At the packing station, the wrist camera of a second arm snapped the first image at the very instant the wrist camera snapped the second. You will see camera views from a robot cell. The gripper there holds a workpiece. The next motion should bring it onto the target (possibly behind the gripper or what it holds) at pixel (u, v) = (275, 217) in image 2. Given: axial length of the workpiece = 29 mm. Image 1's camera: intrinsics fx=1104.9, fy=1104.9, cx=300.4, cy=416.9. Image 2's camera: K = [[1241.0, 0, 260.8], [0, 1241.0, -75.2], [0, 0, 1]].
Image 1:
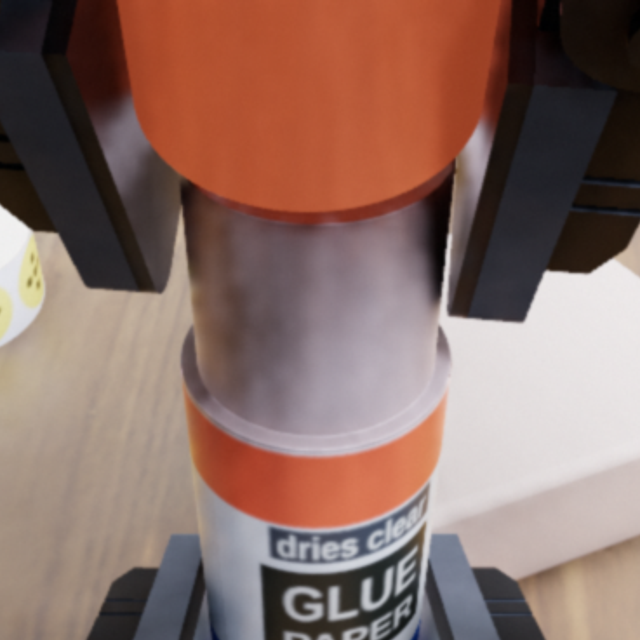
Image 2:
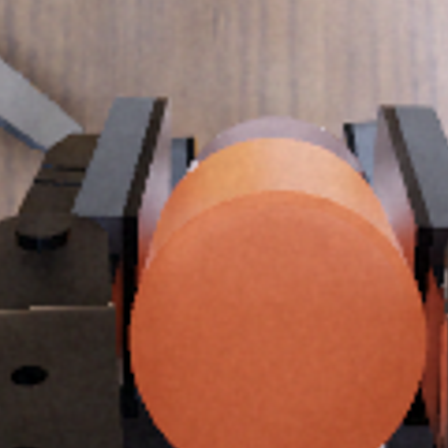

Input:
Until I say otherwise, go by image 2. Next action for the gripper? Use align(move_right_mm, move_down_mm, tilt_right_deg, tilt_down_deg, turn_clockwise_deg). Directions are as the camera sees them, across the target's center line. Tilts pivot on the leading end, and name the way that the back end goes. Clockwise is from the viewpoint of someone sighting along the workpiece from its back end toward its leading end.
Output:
align(0.3, -4.4, -1, -12, 0)

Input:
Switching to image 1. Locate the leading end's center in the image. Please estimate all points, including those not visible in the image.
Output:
[308, 82]

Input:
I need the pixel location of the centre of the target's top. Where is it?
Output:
[316, 141]

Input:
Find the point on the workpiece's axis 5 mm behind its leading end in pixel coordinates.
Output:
[308, 28]

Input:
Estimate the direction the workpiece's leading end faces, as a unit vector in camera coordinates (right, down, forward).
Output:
[0.00, 0.53, 0.85]

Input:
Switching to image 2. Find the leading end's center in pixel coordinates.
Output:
[272, 258]

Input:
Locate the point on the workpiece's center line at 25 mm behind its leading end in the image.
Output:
[277, 330]

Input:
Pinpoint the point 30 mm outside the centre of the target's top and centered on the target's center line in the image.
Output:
[275, 219]

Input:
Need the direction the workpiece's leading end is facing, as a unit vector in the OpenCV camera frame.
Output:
[-0.01, 0.01, 1.00]

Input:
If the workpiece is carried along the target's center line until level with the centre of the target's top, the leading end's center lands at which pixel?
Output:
[273, 256]

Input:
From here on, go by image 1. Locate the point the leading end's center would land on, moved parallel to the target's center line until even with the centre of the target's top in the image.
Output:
[308, 170]

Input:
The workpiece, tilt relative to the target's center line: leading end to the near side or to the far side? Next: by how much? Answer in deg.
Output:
far side, 12 deg
